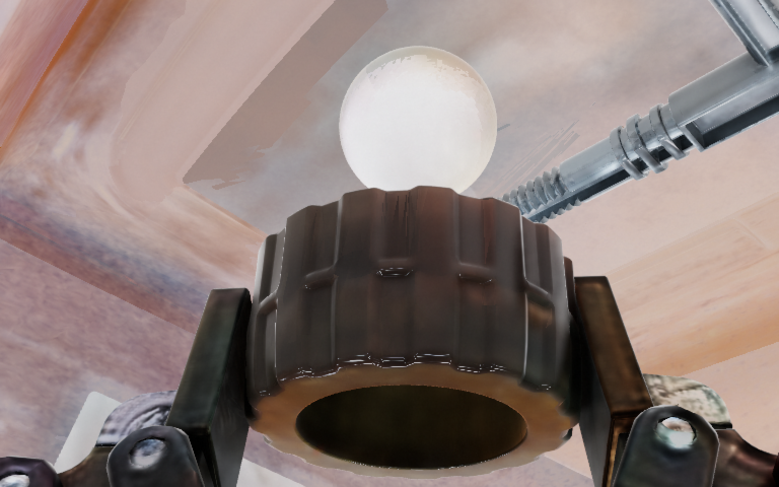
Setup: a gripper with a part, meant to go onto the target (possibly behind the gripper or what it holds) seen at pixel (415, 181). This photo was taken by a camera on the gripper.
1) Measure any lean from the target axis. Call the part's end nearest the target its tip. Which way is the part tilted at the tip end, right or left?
Left
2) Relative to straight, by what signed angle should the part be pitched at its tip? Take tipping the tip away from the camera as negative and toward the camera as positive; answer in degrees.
-7°
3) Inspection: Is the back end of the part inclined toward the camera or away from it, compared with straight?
The back end is inclined 7° away from the camera.
